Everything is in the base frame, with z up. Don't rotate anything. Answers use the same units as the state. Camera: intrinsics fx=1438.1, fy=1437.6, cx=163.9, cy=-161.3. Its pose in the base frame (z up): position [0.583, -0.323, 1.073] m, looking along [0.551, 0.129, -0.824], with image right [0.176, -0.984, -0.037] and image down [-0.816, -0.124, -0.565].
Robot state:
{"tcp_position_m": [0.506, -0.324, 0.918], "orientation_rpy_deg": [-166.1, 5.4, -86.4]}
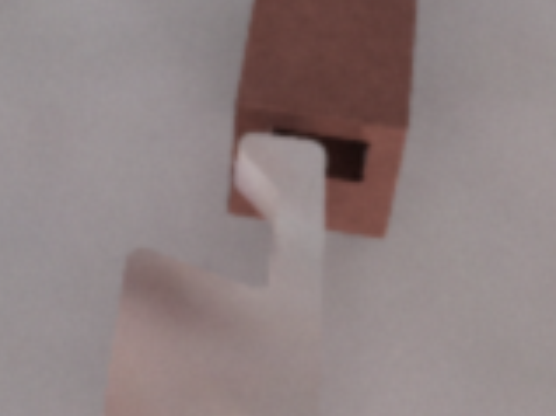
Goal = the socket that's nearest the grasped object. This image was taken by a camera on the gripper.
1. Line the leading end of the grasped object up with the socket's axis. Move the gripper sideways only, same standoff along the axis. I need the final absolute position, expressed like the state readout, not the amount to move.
[0.504, -0.330, 0.910]
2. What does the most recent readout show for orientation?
[-166.1, 5.4, -86.4]
